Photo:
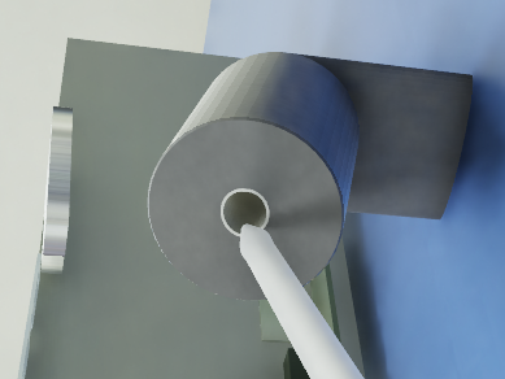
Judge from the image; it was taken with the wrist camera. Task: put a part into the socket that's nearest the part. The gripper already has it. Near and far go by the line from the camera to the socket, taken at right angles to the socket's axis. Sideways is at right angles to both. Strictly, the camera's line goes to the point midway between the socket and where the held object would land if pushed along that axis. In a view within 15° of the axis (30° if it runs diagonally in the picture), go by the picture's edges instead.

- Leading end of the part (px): x=246, y=229
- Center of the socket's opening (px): x=244, y=213
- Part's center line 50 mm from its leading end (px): x=299, y=328
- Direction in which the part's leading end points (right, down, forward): [-0.22, -0.25, 0.94]
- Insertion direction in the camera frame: [0.08, -0.38, 0.92]
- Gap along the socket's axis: 2.4 mm
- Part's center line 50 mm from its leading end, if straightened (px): x=189, y=375
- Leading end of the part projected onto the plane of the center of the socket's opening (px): x=248, y=224
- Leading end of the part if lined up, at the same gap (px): x=242, y=218
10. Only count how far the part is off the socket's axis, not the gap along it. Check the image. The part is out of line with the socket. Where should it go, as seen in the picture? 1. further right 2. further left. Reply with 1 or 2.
2
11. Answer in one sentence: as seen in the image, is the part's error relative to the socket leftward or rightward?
Its error is rightward.
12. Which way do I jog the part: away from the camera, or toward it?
toward
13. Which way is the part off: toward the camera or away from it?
Away from the camera, 1.7 mm.
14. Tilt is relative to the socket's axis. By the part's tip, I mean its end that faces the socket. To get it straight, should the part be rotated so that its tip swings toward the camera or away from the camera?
Toward the camera
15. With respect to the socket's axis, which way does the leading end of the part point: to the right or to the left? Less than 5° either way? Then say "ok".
Left
